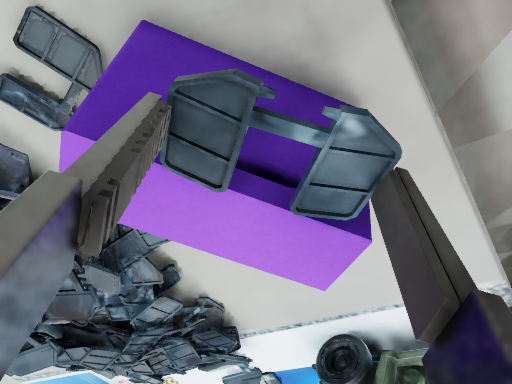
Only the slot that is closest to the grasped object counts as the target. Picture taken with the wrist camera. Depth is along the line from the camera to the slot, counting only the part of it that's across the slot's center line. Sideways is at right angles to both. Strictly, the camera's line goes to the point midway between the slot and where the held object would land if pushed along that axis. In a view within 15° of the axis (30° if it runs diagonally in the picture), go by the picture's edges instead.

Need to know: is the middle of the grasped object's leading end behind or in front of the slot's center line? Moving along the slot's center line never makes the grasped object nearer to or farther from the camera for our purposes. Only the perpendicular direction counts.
in front
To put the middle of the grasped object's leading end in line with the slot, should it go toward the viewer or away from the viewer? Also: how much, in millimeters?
21.1 mm away
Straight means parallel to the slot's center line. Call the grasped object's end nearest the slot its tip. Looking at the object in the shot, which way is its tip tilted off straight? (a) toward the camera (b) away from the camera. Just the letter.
b
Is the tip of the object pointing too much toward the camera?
No
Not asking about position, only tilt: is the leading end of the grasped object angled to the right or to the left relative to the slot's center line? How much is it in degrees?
4° right
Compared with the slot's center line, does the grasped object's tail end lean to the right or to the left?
left
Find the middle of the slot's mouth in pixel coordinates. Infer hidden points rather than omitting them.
[261, 168]
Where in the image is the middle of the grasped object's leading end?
[257, 196]
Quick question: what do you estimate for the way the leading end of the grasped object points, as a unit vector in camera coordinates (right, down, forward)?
[-0.25, 0.60, 0.76]
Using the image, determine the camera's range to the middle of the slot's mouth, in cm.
16.1 cm
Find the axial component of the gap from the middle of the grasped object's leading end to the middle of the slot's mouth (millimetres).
7.5
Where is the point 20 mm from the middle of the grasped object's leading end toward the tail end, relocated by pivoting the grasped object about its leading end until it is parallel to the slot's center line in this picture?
[282, 152]
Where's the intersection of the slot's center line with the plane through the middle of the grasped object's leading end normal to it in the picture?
[269, 154]
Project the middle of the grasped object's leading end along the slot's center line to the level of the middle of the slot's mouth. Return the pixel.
[249, 210]
